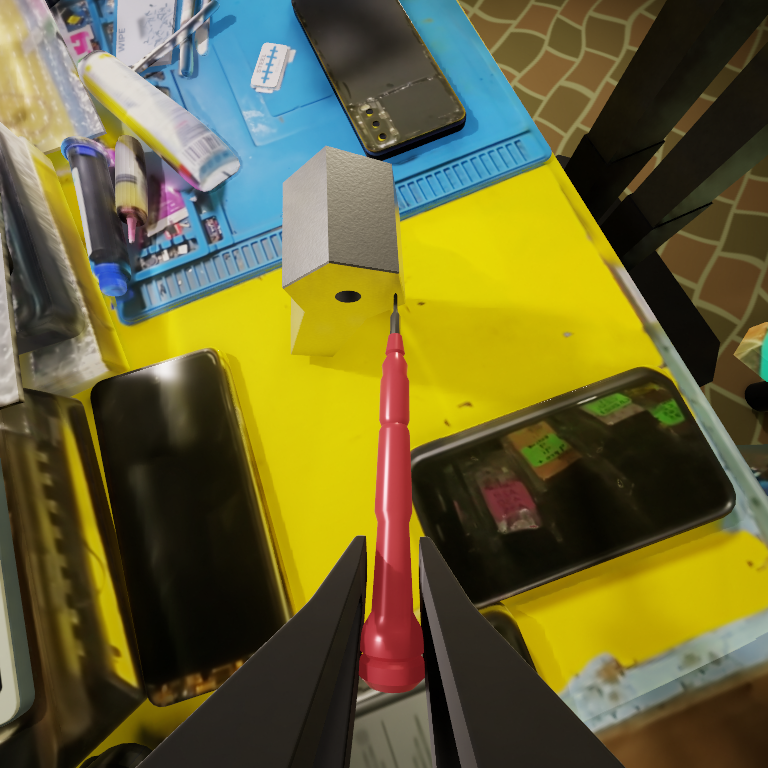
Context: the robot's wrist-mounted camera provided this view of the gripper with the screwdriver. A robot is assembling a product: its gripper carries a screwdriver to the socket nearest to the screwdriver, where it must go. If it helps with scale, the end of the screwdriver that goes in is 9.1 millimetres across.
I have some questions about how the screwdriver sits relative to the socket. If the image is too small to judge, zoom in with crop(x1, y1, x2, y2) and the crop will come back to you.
crop(320, 240, 510, 430)
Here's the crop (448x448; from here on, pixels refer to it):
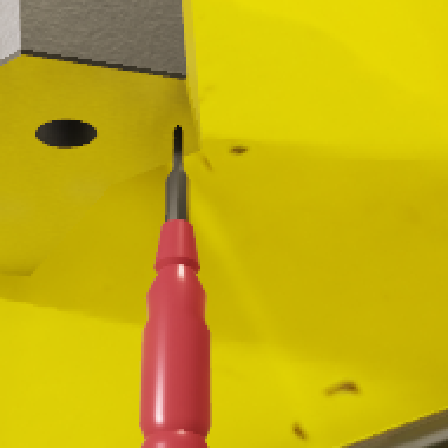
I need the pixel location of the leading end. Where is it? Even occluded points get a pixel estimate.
(178, 123)
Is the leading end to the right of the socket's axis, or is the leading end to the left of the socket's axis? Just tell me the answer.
Right
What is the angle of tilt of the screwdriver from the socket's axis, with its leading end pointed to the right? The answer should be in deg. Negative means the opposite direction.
+4
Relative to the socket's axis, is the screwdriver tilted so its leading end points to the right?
Yes
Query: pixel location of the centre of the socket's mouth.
(66, 134)
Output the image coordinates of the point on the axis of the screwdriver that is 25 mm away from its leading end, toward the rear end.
(177, 256)
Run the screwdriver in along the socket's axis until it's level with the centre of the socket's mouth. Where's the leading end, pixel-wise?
(177, 115)
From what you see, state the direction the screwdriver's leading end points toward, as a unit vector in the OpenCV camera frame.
[0.02, -0.91, 0.41]
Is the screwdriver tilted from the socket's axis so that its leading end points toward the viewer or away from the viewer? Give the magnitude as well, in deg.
12 deg away
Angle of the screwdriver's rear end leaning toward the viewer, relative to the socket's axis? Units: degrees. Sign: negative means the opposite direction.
+12
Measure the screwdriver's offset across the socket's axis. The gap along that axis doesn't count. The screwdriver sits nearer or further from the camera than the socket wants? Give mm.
Nearer, 4.9 mm.
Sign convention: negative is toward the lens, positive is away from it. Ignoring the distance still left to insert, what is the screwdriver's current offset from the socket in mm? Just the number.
-4.9
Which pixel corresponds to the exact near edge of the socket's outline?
(63, 119)
